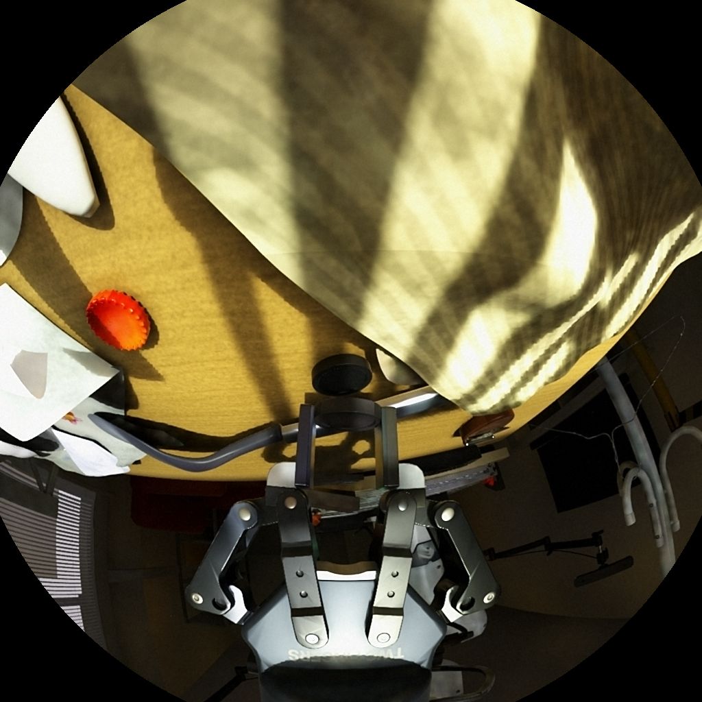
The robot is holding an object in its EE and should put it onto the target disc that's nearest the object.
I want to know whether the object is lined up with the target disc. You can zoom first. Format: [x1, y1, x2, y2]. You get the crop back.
[280, 310, 430, 460]
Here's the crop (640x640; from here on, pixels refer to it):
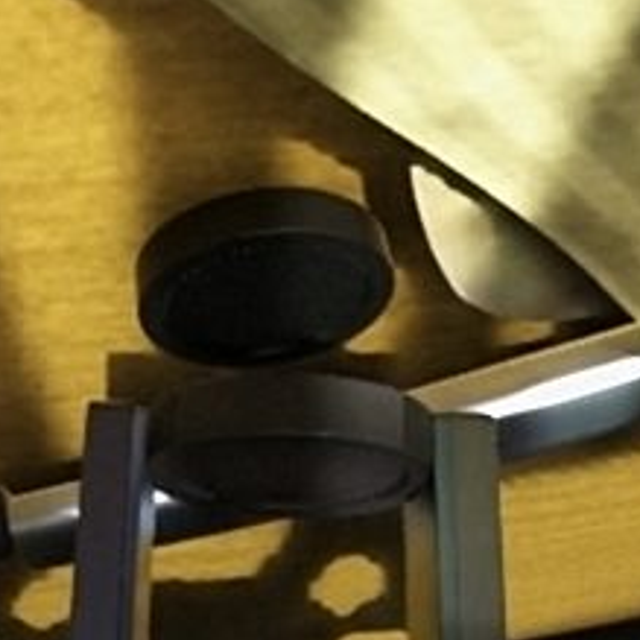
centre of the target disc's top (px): (268, 307)
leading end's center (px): (290, 425)
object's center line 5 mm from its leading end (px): (289, 468)
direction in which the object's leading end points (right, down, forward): [0.01, -0.85, 0.53]
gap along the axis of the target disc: 19.0 mm
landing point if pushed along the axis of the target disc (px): (266, 281)

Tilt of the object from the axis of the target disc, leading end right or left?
right

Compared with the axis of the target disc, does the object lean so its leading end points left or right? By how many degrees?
right, 10.1°

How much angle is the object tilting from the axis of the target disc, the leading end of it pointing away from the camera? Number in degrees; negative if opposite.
-5.0

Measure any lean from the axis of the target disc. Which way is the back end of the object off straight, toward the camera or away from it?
Away from the camera, by 5.0°.

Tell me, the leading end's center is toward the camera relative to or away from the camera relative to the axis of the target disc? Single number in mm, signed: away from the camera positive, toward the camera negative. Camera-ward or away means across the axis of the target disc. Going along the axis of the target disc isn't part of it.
-5.9

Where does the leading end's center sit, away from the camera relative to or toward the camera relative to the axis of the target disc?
toward
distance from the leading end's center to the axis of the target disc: 5.9 mm
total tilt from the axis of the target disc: 11.3°
